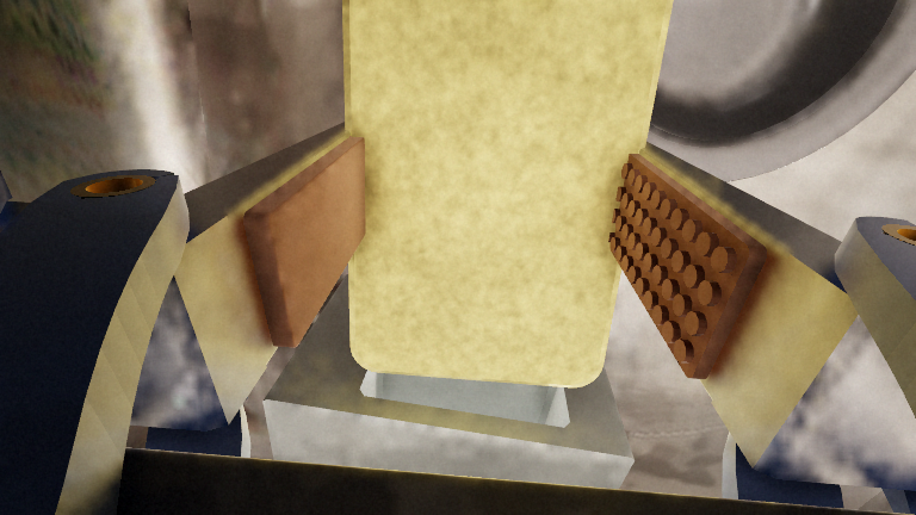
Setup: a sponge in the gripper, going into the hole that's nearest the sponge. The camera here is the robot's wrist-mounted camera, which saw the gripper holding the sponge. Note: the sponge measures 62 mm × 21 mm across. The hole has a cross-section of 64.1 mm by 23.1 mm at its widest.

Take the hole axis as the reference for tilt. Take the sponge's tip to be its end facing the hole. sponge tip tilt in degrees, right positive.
5
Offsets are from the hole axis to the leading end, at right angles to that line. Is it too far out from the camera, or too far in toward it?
Too far in toward the camera, 12 mm.
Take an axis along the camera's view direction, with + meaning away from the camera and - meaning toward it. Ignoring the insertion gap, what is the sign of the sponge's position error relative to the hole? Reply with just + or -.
-
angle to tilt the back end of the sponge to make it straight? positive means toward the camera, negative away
+12°
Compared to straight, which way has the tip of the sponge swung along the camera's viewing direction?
Toward the camera
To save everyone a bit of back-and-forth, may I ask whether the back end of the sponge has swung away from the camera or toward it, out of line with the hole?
Away
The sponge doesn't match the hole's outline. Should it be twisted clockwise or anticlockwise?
clockwise
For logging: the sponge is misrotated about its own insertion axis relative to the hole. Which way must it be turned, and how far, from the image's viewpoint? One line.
clockwise 2 degrees
